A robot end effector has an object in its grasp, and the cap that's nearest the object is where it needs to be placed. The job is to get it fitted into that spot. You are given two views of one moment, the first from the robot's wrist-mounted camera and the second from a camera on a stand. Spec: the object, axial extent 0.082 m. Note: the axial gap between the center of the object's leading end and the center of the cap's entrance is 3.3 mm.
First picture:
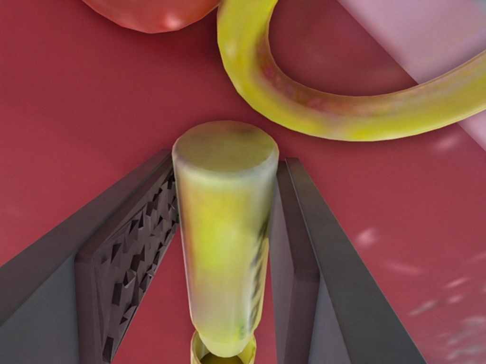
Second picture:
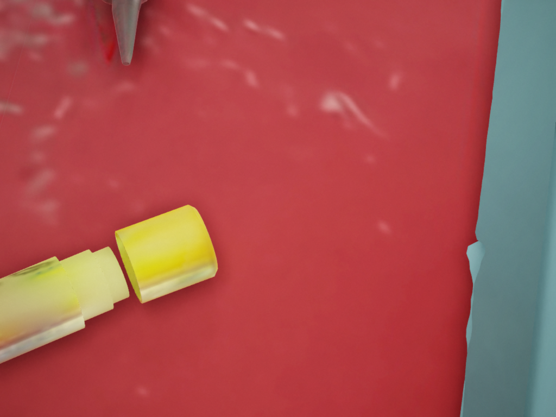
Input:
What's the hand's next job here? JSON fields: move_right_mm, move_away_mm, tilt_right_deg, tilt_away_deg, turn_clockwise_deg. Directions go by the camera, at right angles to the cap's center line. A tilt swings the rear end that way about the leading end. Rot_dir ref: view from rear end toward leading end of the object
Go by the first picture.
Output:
{"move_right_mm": -0.6, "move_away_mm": -2.2, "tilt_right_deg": 3, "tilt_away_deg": 1, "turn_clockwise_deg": 0}
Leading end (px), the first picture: (226, 333)
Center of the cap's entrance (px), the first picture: (223, 344)
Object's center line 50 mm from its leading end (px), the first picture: (226, 241)
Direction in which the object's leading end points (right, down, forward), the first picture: [-0.03, 0.78, 0.62]
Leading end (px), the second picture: (118, 271)
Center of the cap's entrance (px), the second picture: (128, 267)
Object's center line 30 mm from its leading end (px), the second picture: (29, 308)
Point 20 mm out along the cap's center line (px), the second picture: (68, 289)
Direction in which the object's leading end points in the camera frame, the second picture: [0.90, -0.37, 0.23]
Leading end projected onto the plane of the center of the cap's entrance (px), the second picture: (128, 268)
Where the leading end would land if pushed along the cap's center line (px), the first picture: (225, 338)
